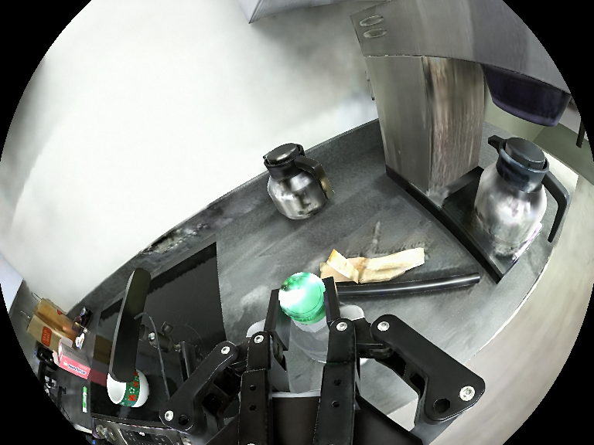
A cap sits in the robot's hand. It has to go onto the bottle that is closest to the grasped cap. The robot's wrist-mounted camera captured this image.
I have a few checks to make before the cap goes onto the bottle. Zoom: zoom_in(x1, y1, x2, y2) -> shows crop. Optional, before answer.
zoom_in(250, 260, 350, 360)
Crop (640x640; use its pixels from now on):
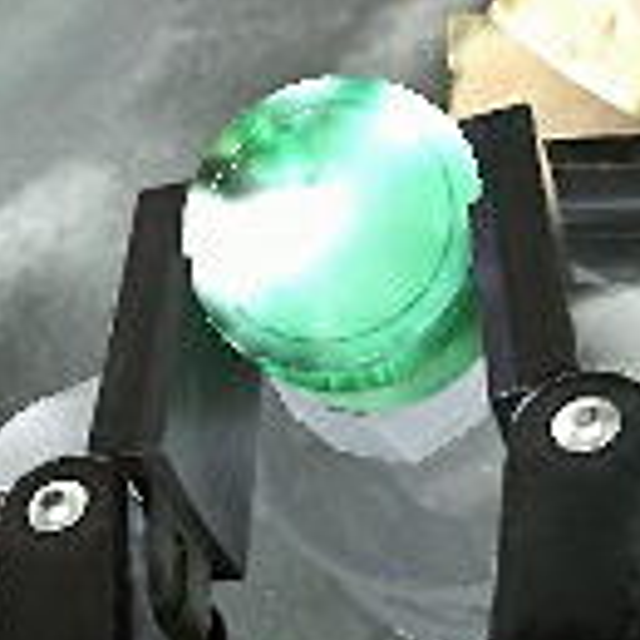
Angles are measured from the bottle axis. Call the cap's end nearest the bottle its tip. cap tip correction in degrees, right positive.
4
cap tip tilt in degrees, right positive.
-4
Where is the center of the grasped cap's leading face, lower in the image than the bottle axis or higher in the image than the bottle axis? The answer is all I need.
higher
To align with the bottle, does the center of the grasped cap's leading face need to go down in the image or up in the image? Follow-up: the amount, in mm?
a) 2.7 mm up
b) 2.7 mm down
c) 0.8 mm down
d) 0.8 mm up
b
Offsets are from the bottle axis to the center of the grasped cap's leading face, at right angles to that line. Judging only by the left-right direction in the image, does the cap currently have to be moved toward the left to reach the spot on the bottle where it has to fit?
Yes
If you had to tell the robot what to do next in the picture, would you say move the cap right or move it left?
I'd say move it left.
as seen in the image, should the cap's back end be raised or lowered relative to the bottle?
it should be raised.
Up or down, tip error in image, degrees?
Up 7°
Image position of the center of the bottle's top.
(359, 325)
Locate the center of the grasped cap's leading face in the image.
(374, 272)
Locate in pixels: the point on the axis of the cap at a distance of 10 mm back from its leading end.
(351, 247)
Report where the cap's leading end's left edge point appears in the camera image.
(238, 289)
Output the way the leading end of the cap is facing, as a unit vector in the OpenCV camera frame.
[0.28, 0.58, 0.76]
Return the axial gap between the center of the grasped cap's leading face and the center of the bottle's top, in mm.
7.9
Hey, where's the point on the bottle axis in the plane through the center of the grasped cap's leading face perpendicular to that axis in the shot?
(335, 301)
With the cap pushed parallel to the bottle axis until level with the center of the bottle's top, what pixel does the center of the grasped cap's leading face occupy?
(396, 297)
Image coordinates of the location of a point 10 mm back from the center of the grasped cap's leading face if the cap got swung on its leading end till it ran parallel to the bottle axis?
(344, 236)
